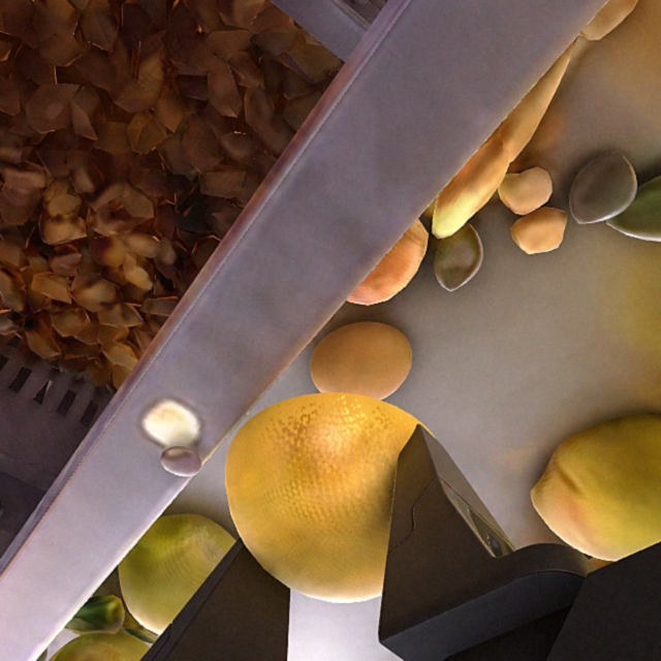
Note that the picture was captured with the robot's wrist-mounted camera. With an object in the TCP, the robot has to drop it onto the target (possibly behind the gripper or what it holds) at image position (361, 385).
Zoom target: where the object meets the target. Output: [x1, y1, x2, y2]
[150, 361, 450, 661]
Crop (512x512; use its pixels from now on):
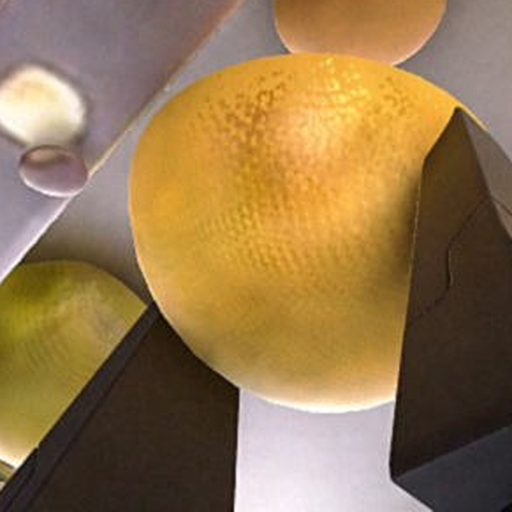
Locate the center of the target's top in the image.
(360, 41)
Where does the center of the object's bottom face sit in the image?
(314, 200)
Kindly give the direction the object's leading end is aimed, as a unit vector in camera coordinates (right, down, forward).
[-0.03, -0.60, 0.80]
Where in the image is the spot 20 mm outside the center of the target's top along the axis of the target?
(362, 117)
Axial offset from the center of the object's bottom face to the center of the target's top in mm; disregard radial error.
34.7 mm
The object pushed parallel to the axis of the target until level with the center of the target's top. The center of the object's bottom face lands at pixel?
(318, 57)
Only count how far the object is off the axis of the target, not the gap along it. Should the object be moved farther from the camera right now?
No
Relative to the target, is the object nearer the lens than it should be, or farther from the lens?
Farther
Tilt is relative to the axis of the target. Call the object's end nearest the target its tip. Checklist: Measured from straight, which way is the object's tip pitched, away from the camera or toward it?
The tip is pitched 3° toward the camera.
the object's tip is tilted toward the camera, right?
yes
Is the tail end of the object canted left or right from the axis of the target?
Right
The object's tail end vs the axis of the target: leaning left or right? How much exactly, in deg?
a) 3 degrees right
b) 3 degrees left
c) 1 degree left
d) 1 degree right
a
